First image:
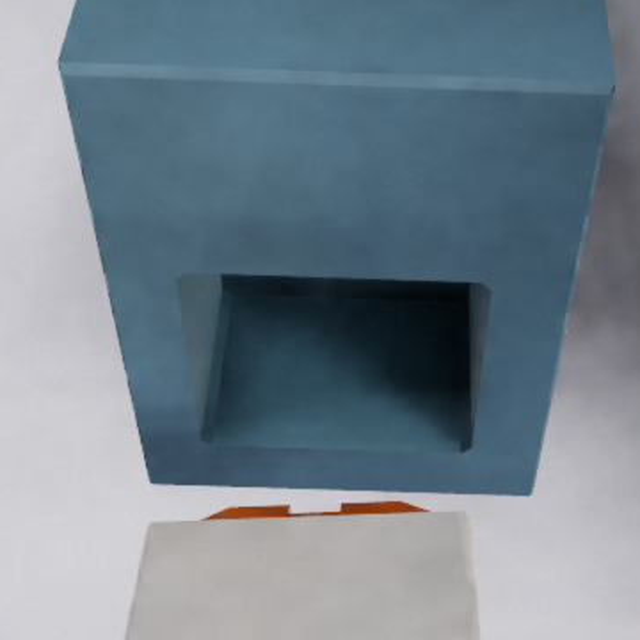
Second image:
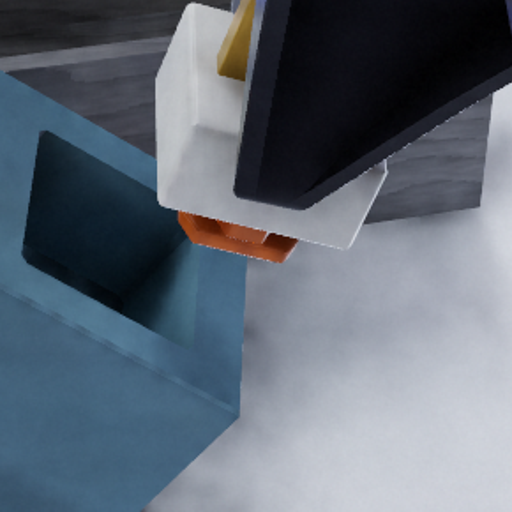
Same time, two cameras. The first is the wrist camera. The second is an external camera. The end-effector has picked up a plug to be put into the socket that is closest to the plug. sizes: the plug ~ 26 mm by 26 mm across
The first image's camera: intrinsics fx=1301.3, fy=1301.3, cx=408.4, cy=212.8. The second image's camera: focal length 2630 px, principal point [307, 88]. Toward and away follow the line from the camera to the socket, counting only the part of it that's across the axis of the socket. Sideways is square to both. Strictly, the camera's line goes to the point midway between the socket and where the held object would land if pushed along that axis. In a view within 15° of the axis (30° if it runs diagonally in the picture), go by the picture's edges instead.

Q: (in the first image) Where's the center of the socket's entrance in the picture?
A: [335, 370]
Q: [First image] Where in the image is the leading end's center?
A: [321, 565]
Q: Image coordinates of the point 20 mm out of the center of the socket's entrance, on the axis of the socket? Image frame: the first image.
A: [321, 571]
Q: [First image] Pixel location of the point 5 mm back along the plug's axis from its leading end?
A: [319, 608]
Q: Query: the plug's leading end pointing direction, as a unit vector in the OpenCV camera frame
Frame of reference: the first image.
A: [-0.02, -0.52, 0.86]
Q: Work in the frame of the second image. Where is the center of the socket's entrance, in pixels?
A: [115, 237]
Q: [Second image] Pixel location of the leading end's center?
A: [232, 201]
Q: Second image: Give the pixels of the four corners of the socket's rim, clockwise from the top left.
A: [40, 126], [202, 217], [192, 353], [20, 259]
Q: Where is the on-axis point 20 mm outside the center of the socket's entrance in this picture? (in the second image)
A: [202, 146]
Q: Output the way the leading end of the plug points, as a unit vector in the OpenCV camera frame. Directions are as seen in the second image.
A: [-0.35, 0.75, 0.57]
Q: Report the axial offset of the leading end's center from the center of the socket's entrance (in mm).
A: 15 mm
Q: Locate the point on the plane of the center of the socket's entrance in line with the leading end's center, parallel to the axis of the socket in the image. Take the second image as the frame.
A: [167, 268]
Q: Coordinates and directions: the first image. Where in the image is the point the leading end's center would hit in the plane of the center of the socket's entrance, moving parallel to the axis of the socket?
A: [331, 421]
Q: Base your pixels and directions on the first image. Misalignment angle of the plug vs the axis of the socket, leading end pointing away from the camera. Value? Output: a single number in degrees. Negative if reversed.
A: 17
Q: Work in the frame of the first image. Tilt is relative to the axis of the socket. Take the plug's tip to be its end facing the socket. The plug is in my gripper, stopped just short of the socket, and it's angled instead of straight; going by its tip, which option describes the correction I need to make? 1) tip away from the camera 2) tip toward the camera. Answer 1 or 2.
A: 2
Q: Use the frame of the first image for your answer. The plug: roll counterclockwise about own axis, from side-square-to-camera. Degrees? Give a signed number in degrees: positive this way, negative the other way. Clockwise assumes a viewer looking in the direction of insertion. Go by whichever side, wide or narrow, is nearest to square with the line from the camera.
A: 6
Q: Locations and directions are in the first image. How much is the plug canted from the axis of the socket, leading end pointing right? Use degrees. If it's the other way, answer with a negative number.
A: -1
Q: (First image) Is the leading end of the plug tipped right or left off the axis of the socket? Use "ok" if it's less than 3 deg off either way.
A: ok
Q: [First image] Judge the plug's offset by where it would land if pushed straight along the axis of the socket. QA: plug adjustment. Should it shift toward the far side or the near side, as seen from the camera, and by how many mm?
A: Near side, 8 mm
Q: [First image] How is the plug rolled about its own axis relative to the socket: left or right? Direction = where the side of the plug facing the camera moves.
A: Left
